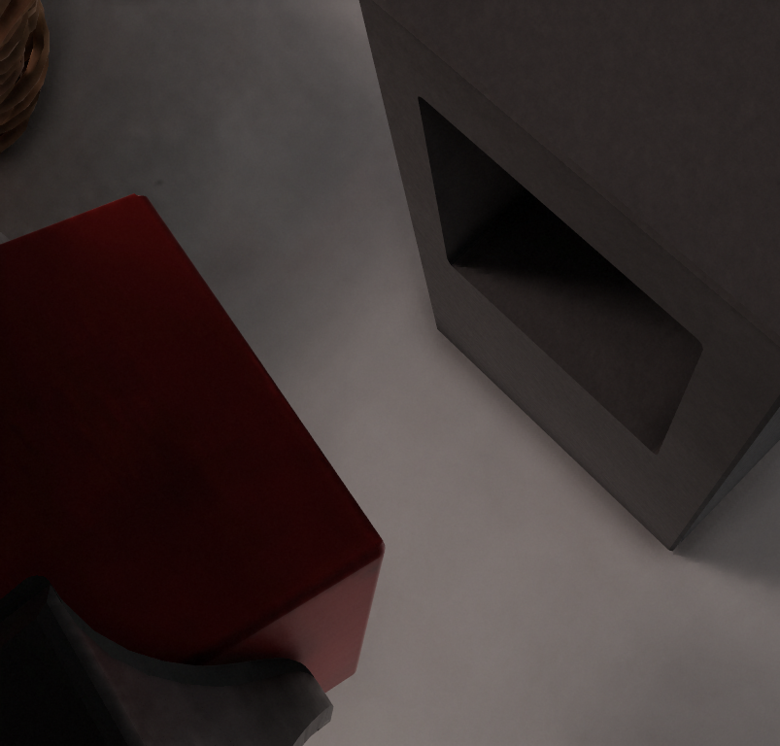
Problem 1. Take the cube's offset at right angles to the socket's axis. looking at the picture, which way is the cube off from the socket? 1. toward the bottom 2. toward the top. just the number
2

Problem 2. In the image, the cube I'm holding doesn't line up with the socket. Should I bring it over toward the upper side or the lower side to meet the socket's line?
lower

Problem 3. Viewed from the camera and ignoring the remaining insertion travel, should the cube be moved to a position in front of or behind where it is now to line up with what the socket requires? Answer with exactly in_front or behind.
behind

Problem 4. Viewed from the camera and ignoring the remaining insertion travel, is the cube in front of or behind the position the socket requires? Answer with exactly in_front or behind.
in_front

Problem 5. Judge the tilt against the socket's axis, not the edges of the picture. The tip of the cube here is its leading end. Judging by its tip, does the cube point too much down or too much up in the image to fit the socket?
down

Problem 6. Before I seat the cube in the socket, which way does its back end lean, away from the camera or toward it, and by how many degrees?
Toward the camera, by 12 degrees.

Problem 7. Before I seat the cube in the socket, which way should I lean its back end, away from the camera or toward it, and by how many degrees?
Away from the camera, by 12 degrees.
